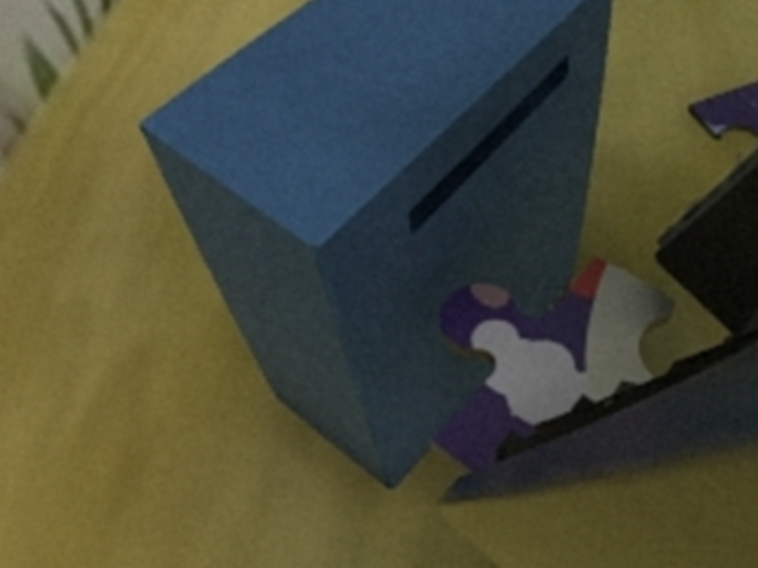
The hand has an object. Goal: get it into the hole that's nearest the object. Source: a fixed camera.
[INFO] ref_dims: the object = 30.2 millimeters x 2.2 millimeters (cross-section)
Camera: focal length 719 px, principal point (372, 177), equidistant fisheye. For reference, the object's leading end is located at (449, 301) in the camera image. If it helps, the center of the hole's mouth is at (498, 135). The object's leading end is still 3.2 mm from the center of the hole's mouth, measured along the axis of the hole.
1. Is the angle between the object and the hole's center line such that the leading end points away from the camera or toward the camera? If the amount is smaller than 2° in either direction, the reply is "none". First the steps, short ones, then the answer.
If it were straight, the object would be seen about 69° from end-on
It's seen about 65° from end-on
Its tail end leans 69 - 65 = 4° toward the camera, so its leading end points away from the camera
Answer: away
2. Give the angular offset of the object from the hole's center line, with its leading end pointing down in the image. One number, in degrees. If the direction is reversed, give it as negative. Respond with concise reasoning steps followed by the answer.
Leading end at (449, 301)
20 mm back along its center line: (592, 390)
If it were straight, that would be at (594, 392)
The difference has a component of 2.1 px up in the image
At about 9.32 px/mm, that's 2.1 / 9.32 = 0.2 mm
Its tail end leans asin(0.2 / 20) = 1° that way, so its leading end points down in the image
Answer: 1
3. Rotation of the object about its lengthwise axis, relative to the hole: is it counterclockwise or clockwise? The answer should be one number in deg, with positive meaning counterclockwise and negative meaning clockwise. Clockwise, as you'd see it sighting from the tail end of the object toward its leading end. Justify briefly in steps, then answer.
Across its leading end, its midline runs from (430, 320) to (467, 283)
Matched to the hole, that would run from (430, 320) to (467, 282)
So it's rolled about 2° clockwise
Answer: -2
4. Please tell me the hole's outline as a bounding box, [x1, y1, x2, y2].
[407, 52, 569, 236]
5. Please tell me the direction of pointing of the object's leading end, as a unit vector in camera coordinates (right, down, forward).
[-0.71, -0.40, 0.58]
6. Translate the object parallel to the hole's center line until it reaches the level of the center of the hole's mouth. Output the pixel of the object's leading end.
(428, 287)
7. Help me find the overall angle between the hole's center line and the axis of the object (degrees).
5
